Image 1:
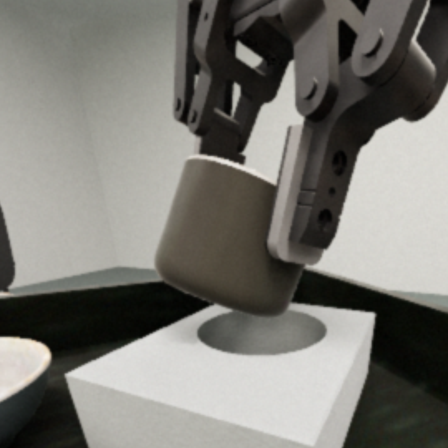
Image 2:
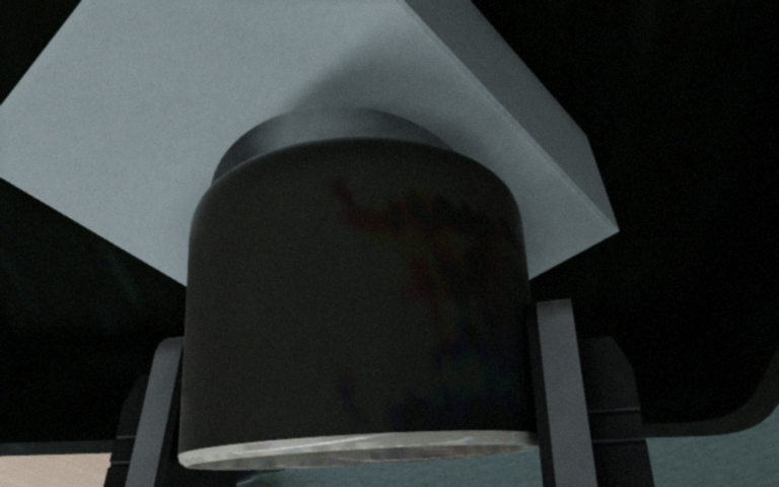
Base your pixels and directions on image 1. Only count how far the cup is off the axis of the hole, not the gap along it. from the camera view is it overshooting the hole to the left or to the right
to the left

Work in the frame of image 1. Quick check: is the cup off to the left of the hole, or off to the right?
It's off to the left.

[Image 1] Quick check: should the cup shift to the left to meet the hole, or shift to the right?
It should shift to the right.

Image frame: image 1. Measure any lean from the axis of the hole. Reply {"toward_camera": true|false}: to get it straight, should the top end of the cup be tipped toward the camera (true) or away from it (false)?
{"toward_camera": true}

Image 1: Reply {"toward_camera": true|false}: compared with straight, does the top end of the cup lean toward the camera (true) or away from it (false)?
{"toward_camera": false}

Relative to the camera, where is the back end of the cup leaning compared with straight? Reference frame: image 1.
Away from the camera

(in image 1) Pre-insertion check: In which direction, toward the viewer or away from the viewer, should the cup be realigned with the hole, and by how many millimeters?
Away from the viewer, 1.7 mm

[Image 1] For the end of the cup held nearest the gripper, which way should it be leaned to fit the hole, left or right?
left

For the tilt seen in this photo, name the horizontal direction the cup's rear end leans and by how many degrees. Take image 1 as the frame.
Right, 23°
